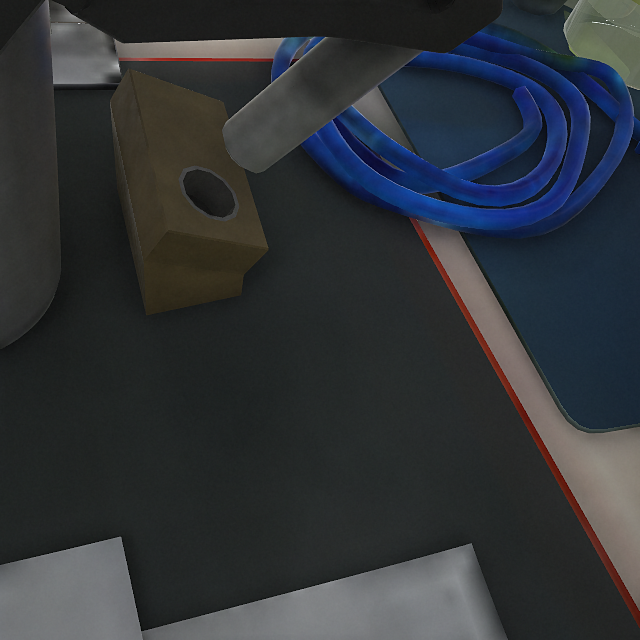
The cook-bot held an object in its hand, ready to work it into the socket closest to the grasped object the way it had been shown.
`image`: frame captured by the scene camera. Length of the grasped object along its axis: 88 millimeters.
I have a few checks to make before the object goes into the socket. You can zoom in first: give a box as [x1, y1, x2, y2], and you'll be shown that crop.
[80, 0, 390, 310]
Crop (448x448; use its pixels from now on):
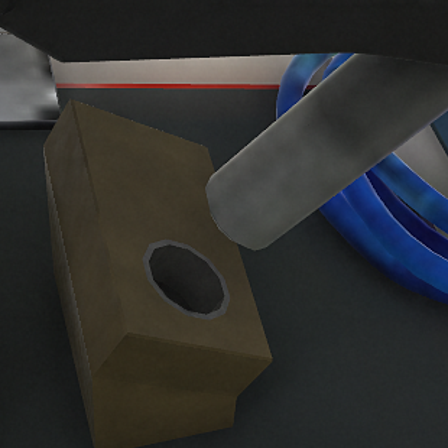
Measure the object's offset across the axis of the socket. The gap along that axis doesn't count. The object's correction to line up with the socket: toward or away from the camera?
Toward
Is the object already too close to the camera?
No
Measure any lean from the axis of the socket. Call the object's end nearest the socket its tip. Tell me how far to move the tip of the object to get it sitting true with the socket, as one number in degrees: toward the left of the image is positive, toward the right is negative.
-10°
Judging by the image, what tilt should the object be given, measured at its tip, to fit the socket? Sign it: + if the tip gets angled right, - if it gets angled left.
10°
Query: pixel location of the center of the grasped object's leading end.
[231, 218]
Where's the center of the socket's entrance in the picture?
[187, 279]
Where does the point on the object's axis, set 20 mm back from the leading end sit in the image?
[309, 155]
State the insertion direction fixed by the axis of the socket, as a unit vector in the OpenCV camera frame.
[-0.61, 0.49, 0.62]
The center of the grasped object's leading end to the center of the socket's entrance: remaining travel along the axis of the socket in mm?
15.3 mm
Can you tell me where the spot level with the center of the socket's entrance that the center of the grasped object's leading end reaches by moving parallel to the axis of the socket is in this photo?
[188, 270]
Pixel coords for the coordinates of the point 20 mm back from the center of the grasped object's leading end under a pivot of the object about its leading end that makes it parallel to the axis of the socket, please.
[294, 140]
